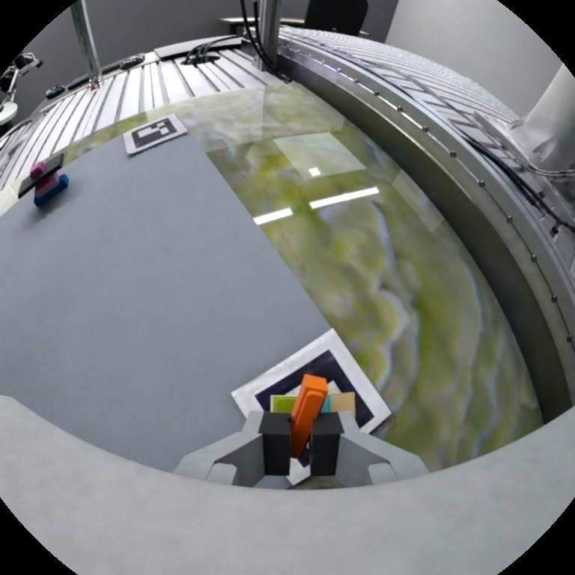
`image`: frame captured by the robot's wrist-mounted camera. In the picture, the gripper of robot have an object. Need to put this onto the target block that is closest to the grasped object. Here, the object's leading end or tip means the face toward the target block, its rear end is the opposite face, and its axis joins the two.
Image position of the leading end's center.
(302, 411)
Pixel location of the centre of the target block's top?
(291, 413)
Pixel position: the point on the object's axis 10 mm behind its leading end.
(303, 427)
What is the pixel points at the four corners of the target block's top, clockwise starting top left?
(275, 398), (306, 398), (307, 427), (275, 428)
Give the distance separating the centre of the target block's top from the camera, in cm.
11.2 cm
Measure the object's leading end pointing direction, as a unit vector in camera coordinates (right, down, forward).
[0.04, -0.08, 1.00]
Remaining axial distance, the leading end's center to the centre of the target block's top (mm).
Hard to tell from nearly end-on: probably 7 to 20 mm. A look from the side would settle it.
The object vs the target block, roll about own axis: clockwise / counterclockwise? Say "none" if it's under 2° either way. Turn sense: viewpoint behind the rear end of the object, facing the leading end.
clockwise
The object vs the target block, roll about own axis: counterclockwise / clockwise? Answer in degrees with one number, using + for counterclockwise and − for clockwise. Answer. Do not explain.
-14
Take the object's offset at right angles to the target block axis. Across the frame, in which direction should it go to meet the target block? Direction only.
left
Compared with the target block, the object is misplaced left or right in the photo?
Right
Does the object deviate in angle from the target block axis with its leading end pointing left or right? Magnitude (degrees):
8° right
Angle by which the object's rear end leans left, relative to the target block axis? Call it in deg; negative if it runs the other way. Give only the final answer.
8
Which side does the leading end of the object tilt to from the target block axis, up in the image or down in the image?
up
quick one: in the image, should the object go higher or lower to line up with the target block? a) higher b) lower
b
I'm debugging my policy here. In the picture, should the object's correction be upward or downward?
Downward
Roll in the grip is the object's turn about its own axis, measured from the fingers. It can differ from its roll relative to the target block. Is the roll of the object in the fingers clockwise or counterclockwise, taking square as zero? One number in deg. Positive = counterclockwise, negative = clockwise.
-15
